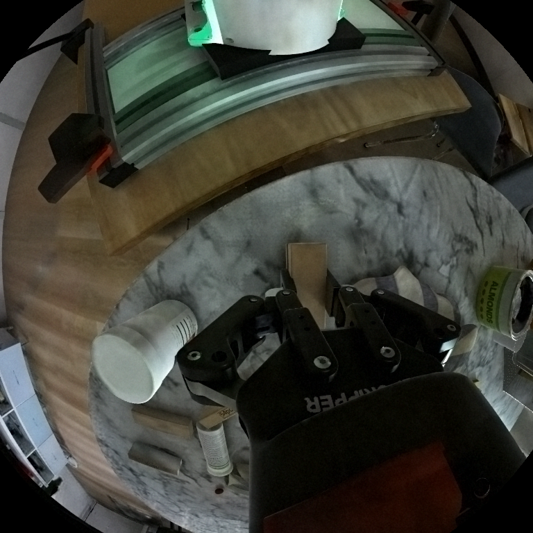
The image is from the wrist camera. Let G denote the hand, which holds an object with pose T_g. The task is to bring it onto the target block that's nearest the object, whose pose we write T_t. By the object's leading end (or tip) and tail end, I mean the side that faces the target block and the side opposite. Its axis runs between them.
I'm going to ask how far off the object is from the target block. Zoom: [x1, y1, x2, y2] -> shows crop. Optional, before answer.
[220, 210, 390, 380]
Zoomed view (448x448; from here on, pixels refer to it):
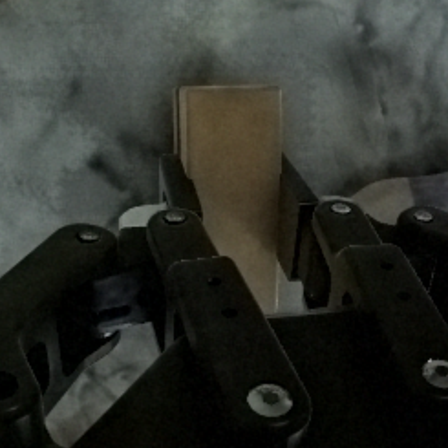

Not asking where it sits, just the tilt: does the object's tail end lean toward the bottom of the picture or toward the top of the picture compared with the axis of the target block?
Down

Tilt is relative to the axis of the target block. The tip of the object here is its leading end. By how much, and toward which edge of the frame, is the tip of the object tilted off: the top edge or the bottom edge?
3° toward the top edge

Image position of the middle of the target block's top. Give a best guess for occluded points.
(219, 209)

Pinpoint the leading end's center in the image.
(224, 218)

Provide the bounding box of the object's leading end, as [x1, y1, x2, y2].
[178, 84, 267, 340]

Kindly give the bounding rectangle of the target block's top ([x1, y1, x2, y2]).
[175, 84, 259, 325]

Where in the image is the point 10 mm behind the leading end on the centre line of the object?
(231, 228)

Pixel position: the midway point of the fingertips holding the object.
(220, 183)

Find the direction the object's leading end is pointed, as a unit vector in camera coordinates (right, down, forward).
[-0.03, -0.15, 0.99]

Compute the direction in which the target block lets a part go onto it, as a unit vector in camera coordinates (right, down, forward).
[0.01, -0.09, 1.00]

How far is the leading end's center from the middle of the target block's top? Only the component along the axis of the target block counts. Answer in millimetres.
Can't tell exactly when looking along the axis: probably 4 to 23 mm. A look from the side would help.

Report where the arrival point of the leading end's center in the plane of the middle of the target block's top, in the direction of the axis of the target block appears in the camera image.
(218, 210)
